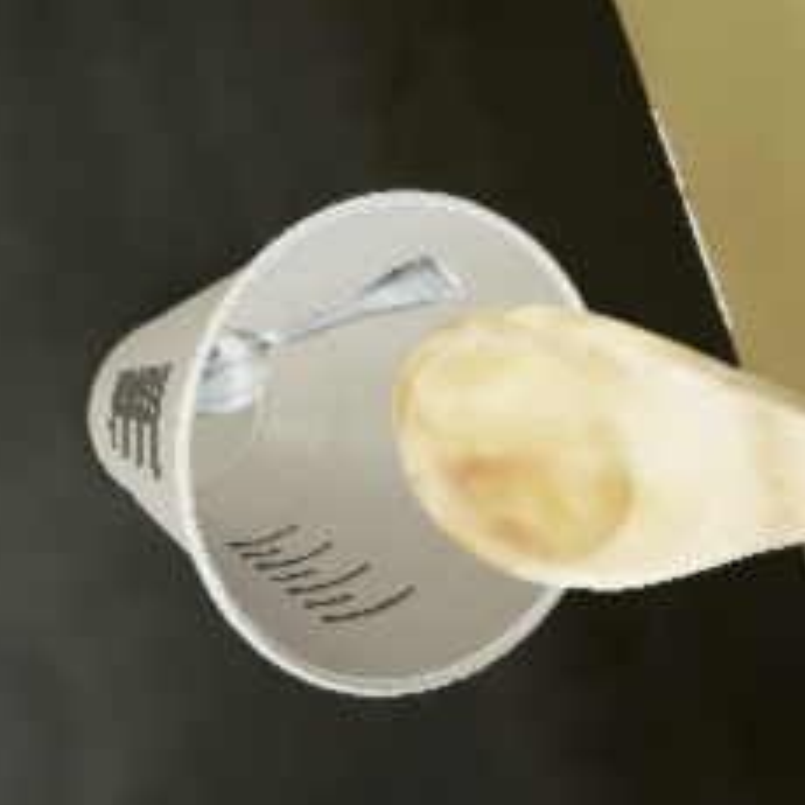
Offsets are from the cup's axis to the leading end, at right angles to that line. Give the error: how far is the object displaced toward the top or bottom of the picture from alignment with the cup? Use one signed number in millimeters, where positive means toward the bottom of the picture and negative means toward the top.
+1.2 mm
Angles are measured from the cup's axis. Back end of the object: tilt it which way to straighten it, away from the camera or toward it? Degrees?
Toward the camera, 8°
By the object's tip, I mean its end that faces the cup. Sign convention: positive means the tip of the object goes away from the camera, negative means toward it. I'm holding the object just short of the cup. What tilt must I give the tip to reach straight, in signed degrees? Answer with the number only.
8
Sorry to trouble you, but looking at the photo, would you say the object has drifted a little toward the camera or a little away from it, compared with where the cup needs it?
toward
